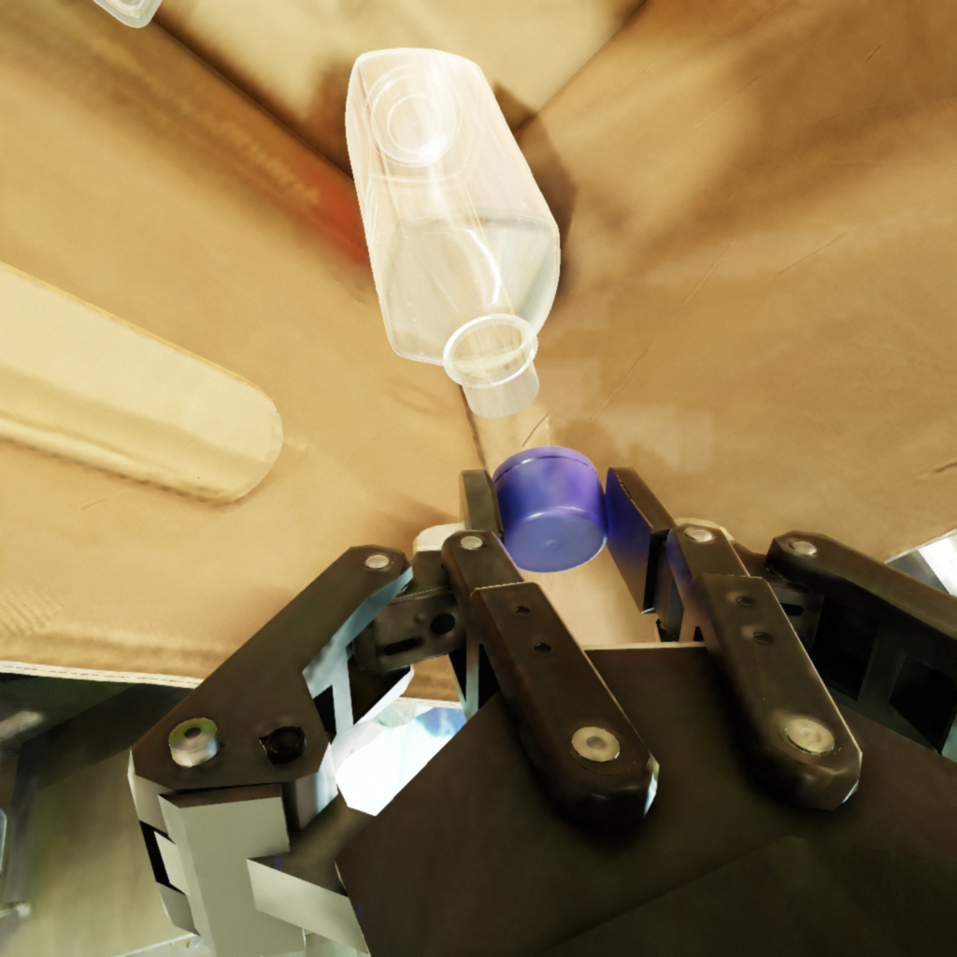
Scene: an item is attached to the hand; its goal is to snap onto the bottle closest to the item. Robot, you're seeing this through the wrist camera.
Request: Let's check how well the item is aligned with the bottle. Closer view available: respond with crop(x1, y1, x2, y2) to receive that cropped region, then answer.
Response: crop(350, 220, 660, 530)
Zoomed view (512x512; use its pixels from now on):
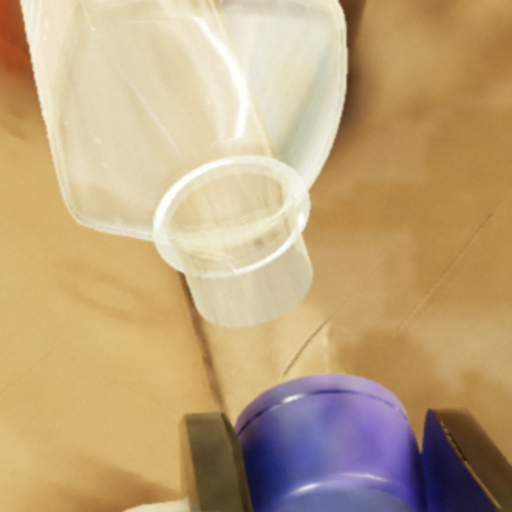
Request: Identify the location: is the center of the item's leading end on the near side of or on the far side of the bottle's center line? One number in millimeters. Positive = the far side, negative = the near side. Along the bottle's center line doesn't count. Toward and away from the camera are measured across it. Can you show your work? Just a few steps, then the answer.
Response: Leading end at x=318, y=432, bottle at x=254, y=288
Gap along the axis ≈ 36.9 mm
Pushed straight on, it lands at x=264, y=273
Its miss has a component of 11.7 px to the near side
Scale that way ≈ 3.43 px/mm
Offset = 11.7 / 3.43 = 3.4 mm
Final answer: -3.4
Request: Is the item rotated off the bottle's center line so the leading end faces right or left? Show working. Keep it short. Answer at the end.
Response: Leading end at x=318, y=432
10 mm back along its center line: x=326, y=478
If it were straight, that would be at x=335, y=481
The difference has a component of 7.8 px left
At about 6.18 px/mm, that's 7.8 / 6.18 = 1.3 mm
Its back end leans asin(1.3 / 10) = 7° that way, so its leading end points right
Final answer: Right
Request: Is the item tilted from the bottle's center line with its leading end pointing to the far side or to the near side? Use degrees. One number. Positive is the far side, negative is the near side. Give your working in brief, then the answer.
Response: If it were straight, the item would be seen about 59° from end-on
It's seen about 50° from end-on
Its back end leans 59 - 50 = 9° to the near side, so its leading end points to the far side
Final answer: 9
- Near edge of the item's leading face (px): x=301, y=373
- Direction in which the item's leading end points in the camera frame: [-0.06, -0.75, 0.66]
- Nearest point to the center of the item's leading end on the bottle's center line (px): x=306, y=446
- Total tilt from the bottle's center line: 12 degrees
